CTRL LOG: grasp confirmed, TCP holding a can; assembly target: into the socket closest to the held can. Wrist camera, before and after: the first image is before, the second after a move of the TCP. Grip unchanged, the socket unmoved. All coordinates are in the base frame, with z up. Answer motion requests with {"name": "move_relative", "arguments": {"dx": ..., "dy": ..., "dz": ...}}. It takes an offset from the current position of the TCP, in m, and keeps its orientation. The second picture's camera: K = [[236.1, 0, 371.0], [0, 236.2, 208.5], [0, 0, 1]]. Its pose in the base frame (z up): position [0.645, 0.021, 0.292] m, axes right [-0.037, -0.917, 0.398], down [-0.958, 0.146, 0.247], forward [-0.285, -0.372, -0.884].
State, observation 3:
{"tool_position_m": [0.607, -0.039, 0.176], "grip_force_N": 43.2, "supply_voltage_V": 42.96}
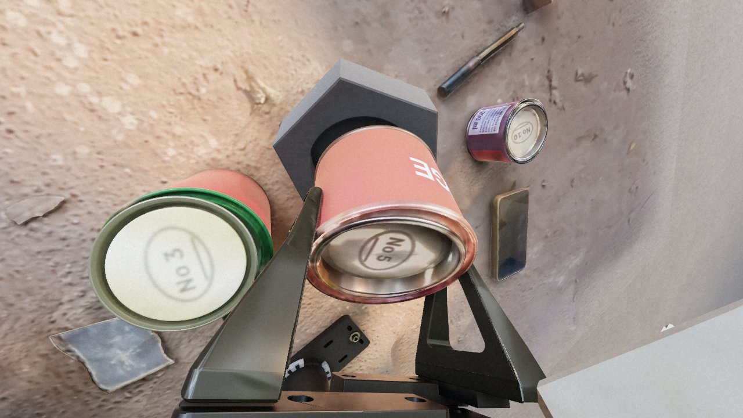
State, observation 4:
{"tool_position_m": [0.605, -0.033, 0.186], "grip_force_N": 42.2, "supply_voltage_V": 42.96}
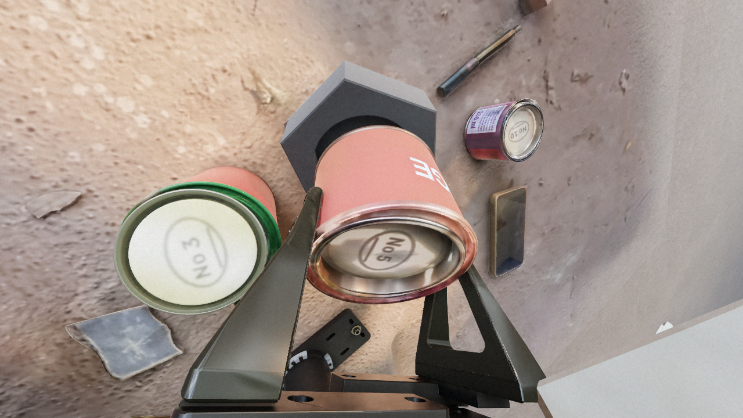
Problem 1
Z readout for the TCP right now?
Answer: 0.186

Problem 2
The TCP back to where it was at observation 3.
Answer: {"name": "move_relative", "arguments": {"dx": 0.002, "dy": -0.006, "dz": -0.010}}

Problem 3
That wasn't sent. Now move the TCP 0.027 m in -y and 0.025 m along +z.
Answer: {"name": "move_relative", "arguments": {"dx": 0.000, "dy": -0.027, "dz": 0.025}}
